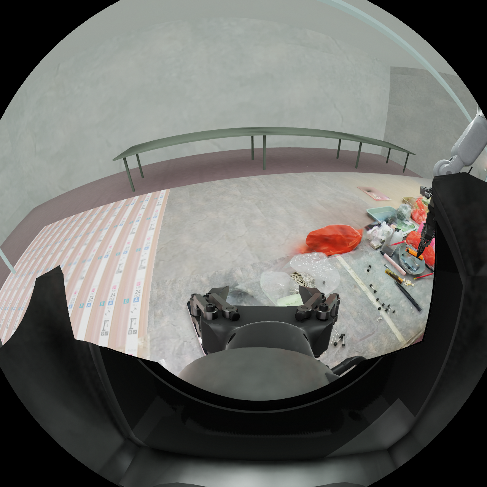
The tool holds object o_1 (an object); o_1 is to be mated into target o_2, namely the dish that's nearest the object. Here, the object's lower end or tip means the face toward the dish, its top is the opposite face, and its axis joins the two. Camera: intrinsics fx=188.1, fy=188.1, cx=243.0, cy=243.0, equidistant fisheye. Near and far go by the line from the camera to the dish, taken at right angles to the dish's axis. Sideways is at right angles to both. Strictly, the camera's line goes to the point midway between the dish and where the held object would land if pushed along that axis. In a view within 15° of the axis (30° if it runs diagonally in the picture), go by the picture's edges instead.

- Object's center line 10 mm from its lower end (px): (415, 252)
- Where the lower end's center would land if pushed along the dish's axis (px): (411, 258)
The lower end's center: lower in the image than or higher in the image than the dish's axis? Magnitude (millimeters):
Can't tell exactly from this view: probably between 13.0 mm higher and 5.0 mm lower. I'd look again from closer, or from another side.
